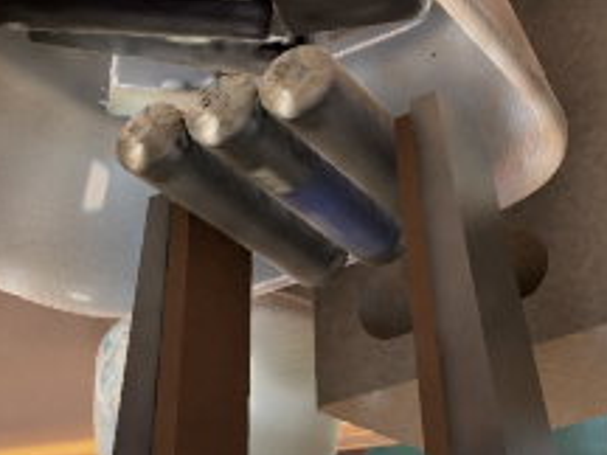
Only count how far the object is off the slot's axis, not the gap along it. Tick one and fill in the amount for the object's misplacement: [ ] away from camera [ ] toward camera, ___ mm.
Away from camera, 6.0 mm
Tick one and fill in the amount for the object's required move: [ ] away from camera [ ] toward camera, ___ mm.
Toward camera, 6.0 mm
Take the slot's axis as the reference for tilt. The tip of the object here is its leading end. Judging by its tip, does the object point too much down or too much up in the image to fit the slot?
down
